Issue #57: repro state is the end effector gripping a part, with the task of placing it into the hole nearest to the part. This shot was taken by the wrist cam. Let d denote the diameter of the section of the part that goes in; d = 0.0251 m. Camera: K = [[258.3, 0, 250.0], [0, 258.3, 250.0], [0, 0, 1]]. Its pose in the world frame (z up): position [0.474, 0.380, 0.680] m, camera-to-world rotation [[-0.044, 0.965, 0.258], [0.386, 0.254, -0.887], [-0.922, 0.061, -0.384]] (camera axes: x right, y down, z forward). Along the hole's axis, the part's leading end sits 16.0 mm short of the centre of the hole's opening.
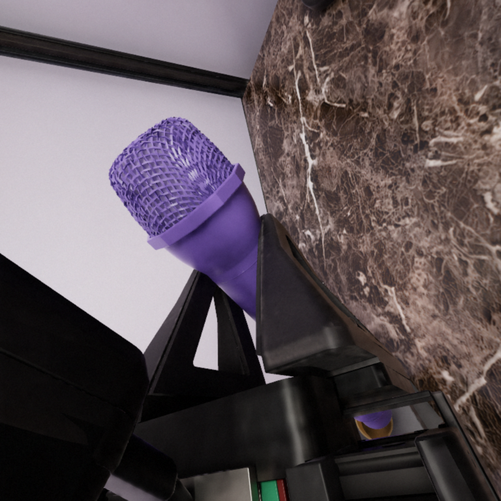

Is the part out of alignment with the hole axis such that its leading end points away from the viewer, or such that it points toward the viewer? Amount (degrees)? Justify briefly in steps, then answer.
Leading end at (374, 411)
50 mm back along its center line: (346, 378)
If it were straight, that would be at (350, 397)
The difference has a component of 10.6 px away from the viewer
At about 1.6 px/mm, that's 10.6 / 1.6 = 6.6 mm
Its back end leans asin(6.6 / 50) = 8° that way, so its leading end points toward the viewer
=> 8 degrees toward
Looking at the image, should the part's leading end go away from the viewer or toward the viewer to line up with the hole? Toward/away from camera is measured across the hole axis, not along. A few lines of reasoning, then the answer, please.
Leading end at (374, 411), hole at (373, 419)
Gap along the axis ≈ 16.0 mm
Pushed straight in, it lands at (381, 414)
Its miss has a component of 6.9 px toward the viewer
Scale that way ≈ 1.46 px/mm
Offset = 6.9 / 1.46 = 4.7 mm
=> Away
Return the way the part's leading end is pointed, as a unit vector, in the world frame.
[0.76, 0.04, -0.65]
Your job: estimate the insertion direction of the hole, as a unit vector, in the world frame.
[0.65, -0.15, -0.74]
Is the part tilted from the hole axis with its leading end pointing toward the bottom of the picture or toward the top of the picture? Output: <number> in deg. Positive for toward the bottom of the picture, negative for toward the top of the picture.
11
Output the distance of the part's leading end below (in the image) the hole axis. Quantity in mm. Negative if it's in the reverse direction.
-5.9
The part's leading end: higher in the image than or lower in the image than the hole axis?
Higher
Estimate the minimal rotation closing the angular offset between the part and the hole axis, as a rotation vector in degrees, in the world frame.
[-7, 8, -8]
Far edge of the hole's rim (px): (357, 410)
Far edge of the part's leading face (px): (359, 403)
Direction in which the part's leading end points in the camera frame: [0.58, 0.70, 0.41]
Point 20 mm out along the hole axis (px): (364, 415)
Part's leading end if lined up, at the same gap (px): (366, 415)
